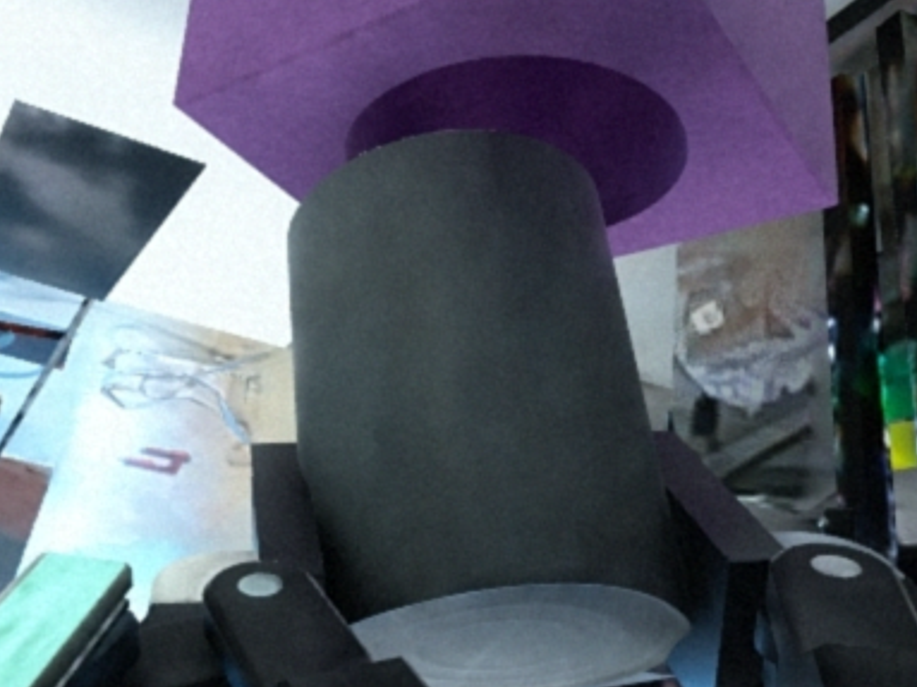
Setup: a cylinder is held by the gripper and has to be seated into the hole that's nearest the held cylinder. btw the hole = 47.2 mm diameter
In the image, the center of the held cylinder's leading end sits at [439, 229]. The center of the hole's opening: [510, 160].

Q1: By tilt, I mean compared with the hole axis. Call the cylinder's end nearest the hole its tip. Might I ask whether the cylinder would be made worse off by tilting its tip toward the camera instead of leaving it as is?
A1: No

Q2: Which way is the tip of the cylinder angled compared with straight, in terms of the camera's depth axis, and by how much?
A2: Away from the camera, 6°

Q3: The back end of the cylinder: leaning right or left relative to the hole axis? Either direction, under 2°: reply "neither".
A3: right

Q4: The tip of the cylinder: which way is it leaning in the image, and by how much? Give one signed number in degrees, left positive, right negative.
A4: 10°

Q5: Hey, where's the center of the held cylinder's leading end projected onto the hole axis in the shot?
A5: [507, 229]

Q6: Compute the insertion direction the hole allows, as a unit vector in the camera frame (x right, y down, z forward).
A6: [0.13, -0.92, 0.37]

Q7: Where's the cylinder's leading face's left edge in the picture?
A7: [286, 245]

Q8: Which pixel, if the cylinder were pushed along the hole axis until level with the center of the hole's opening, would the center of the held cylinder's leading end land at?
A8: [444, 160]

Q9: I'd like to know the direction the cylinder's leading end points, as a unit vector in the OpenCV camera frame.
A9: [-0.02, -0.87, 0.50]

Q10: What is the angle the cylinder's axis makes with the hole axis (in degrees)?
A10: 12°
